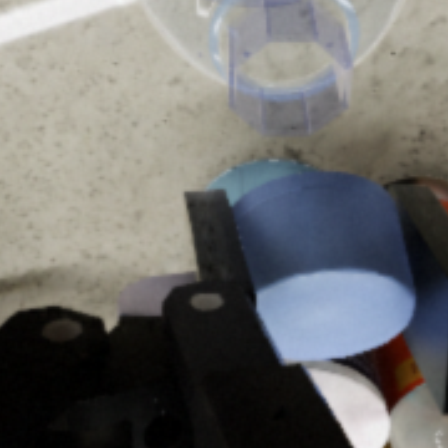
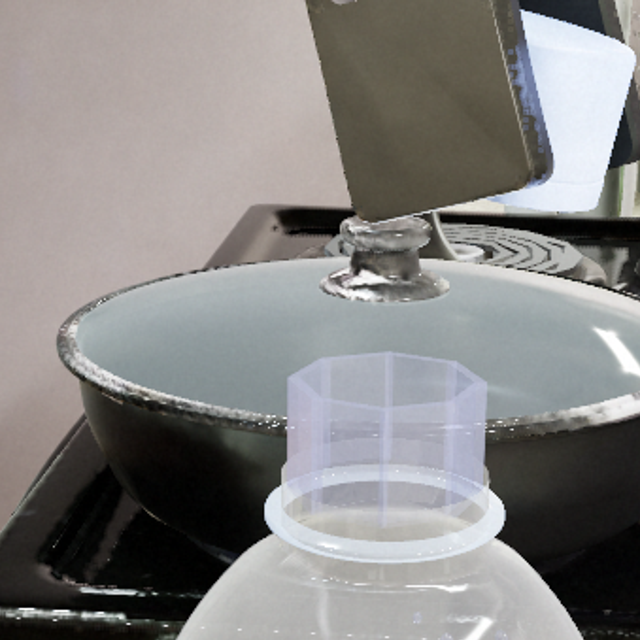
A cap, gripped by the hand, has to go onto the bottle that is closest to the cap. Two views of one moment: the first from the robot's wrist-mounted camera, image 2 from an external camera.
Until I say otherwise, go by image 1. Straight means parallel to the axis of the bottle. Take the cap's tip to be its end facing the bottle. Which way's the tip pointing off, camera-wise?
Toward the camera.
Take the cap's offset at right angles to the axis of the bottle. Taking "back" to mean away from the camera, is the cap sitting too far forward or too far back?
too far back
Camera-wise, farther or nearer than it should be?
Farther
